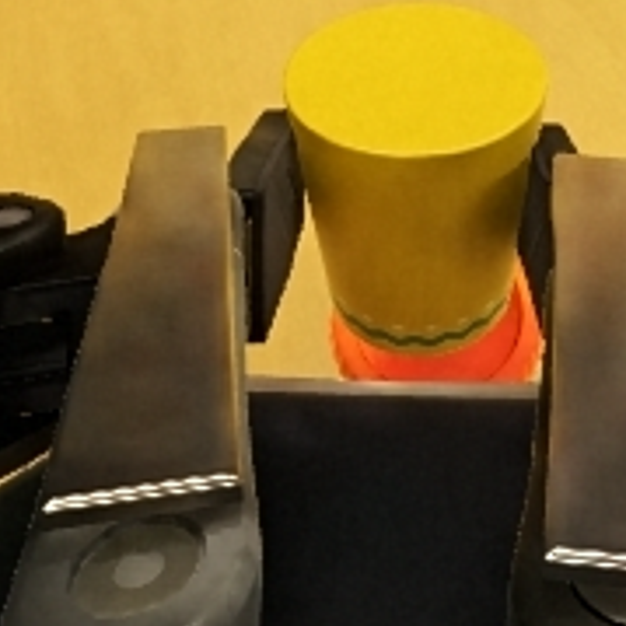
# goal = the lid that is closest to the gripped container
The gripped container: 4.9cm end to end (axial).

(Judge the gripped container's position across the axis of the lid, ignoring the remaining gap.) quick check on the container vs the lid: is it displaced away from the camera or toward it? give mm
toward the camera, 13.1 mm
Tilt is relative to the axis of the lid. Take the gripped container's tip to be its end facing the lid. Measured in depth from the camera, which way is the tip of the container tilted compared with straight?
Toward the camera
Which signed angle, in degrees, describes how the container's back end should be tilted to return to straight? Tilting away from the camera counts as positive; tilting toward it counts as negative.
-11°
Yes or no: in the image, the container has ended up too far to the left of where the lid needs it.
Yes
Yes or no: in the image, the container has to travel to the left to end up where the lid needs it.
No
